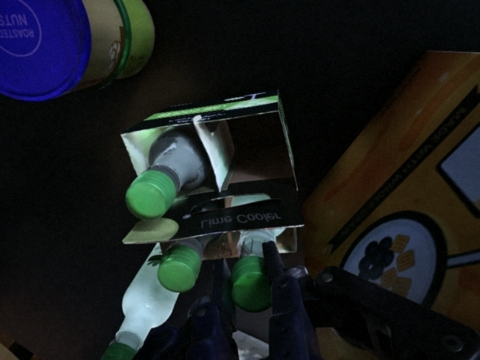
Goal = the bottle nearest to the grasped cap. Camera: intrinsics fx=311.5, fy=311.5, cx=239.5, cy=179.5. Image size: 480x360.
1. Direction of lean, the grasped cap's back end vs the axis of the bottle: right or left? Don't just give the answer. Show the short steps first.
Leading end at (253, 274)
10 mm back along its center line: (254, 285)
If it were straight, that would be at (251, 287)
The difference has a component of 2.1 px right
At about 1.86 px/mm, that's 2.1 / 1.86 = 1.1 mm
Its back end leans asin(1.1 / 10) = 6° that way, so its leading end points left
So: Right
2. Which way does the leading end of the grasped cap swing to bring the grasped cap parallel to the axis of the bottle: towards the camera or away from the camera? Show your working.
Leading end at (253, 274)
10 mm back along its center line: (254, 285)
If it were straight, that would be at (251, 287)
The difference has a component of 2.0 px towards the camera
At about 1.46 px/mm, that's 2.0 / 1.46 = 1.4 mm
Its back end leans asin(1.4 / 10) = 8° that way, so its leading end points away from the camera
So: Towards
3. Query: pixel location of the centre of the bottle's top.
(255, 266)
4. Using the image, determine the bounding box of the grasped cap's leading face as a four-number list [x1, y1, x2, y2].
[230, 254, 275, 294]
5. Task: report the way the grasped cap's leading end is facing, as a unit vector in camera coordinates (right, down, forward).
[-0.01, -0.27, 0.96]
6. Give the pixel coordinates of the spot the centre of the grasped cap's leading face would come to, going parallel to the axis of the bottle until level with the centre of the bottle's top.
(253, 266)
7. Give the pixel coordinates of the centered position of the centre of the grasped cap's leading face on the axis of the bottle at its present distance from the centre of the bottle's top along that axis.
(254, 274)
